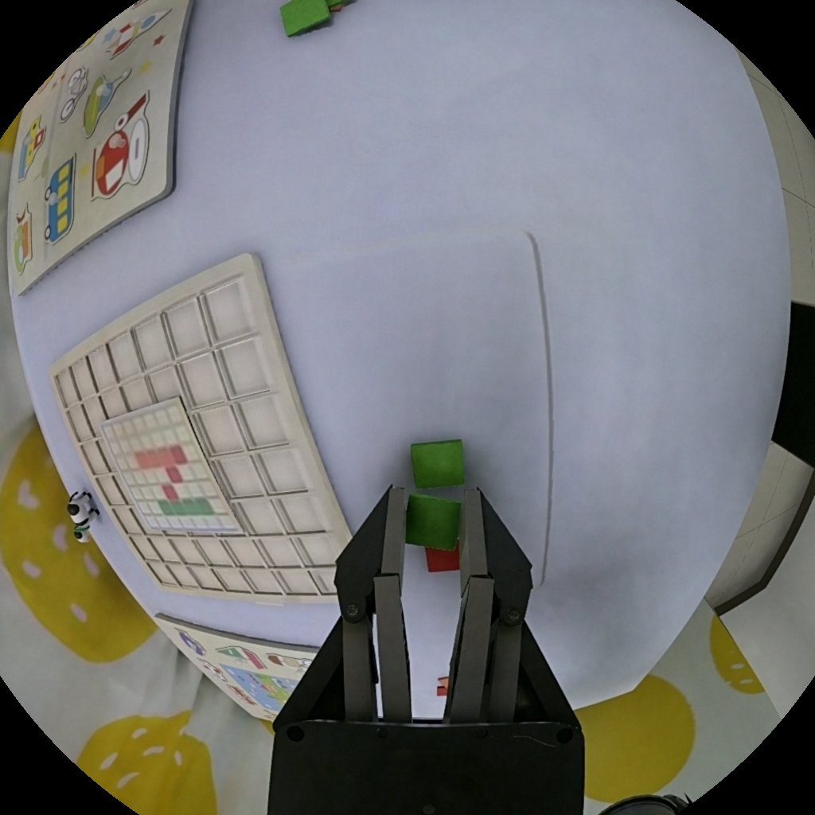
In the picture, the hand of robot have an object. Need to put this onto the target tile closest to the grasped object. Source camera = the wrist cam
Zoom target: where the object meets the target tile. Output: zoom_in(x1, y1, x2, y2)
zoom_in(350, 390, 540, 580)
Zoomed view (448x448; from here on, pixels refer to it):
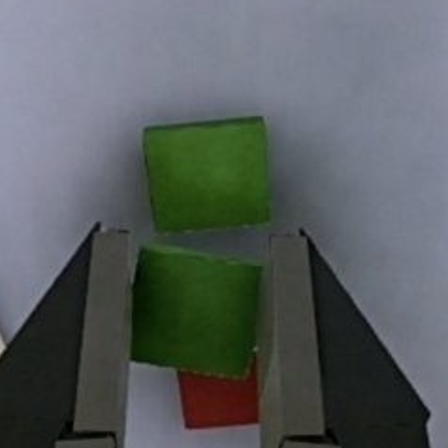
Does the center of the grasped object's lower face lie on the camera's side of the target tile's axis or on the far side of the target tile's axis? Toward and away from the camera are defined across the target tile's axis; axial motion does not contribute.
far side
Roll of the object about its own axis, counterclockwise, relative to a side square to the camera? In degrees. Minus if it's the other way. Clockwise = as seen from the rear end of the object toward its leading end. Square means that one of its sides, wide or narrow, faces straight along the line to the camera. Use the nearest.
-13
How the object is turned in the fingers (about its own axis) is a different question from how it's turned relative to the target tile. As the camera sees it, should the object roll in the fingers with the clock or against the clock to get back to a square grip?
against the clock
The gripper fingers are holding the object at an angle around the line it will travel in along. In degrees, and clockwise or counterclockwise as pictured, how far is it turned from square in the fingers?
10 degrees, clockwise
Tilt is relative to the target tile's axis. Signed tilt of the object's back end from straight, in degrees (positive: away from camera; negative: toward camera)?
-9°
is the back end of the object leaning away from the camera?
no
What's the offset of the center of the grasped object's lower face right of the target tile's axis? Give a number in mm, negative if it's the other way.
-4
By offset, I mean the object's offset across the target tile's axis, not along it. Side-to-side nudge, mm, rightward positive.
4 mm
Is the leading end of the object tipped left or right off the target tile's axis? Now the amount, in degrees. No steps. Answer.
0 degrees
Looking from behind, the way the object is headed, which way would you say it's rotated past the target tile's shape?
Clockwise.
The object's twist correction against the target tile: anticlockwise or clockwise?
The twist correction is anticlockwise.
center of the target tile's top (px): (208, 180)
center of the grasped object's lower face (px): (195, 309)
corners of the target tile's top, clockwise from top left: (140, 132), (266, 120), (272, 224), (154, 235)
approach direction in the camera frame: [0.04, -0.34, 0.94]
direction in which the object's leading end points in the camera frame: [0.05, -0.20, 0.98]
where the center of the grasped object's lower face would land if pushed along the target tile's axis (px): (192, 233)
